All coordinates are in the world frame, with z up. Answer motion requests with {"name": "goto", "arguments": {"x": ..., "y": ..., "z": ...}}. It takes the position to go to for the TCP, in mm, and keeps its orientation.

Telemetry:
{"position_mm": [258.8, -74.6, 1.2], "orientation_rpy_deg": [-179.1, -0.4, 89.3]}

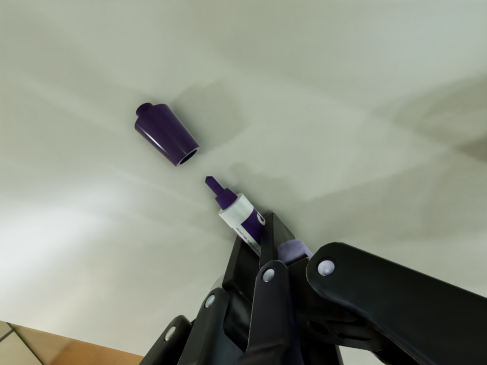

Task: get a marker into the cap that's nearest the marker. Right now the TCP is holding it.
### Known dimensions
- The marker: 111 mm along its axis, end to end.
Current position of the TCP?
[258.8, -74.6, 1.2]

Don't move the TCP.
{"name": "goto", "arguments": {"x": 258.8, "y": -74.6, "z": 1.2}}

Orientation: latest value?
[-179.1, -0.4, 89.3]
